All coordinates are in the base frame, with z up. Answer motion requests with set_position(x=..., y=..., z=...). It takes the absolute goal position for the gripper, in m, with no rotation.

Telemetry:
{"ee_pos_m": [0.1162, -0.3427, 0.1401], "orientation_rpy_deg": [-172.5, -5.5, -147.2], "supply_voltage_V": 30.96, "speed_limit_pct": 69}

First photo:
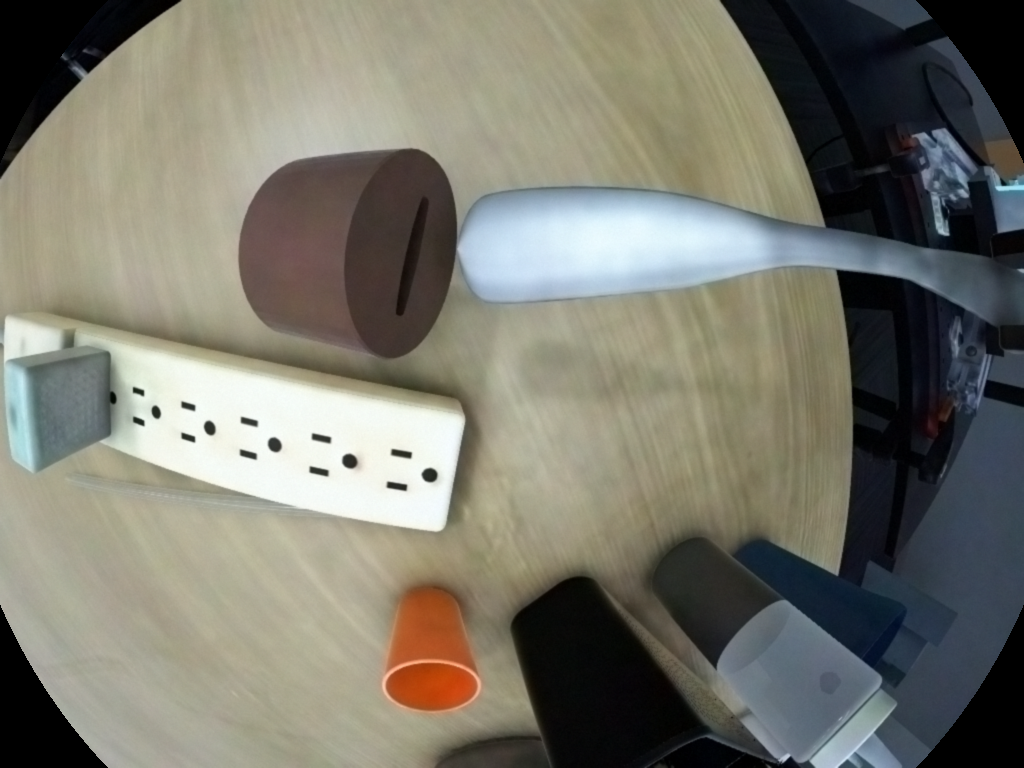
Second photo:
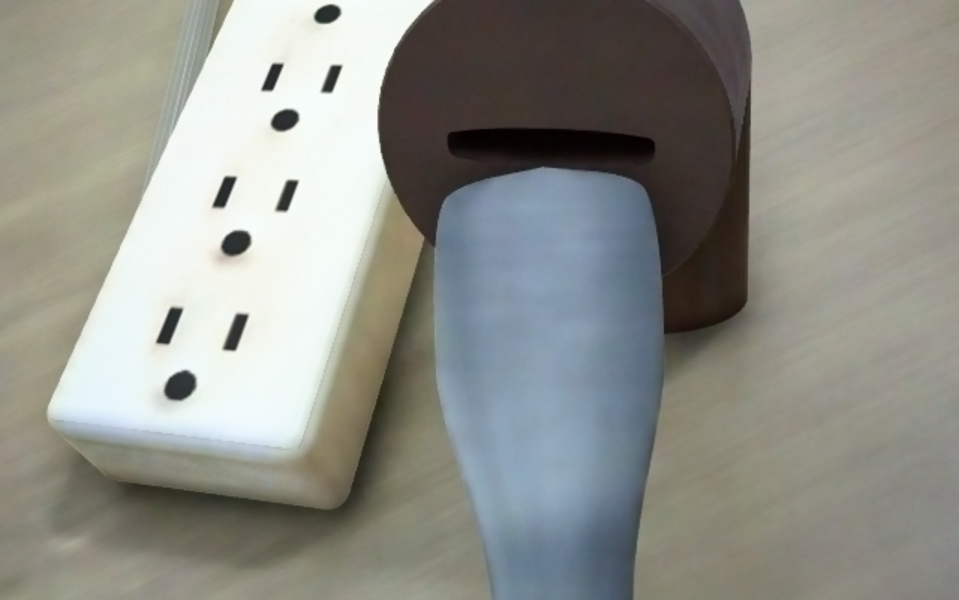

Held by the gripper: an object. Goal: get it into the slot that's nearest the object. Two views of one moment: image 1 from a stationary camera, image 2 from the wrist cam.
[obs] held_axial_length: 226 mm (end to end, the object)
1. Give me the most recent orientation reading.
[-172.5, -5.5, -147.2]

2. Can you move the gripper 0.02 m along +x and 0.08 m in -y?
set_position(x=0.1362, y=-0.4227, z=0.1401)
